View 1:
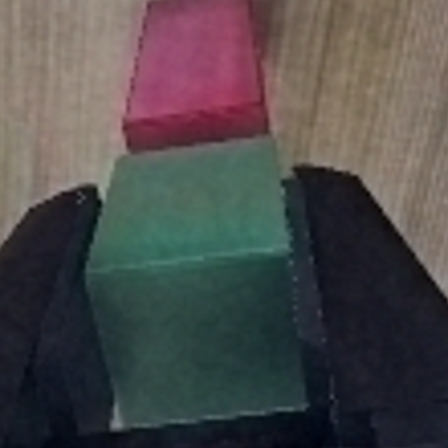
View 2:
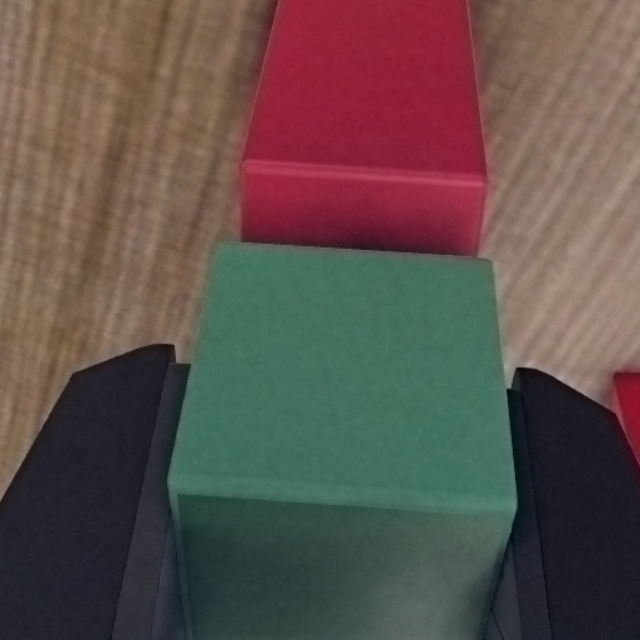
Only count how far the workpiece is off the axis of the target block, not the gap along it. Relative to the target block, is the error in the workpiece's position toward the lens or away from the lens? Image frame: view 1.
Toward the lens
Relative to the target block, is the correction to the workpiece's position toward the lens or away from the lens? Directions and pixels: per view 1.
Away from the lens
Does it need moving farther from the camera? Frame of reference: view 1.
Yes.
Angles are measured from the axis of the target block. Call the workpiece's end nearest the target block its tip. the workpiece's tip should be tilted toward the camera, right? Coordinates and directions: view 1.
yes
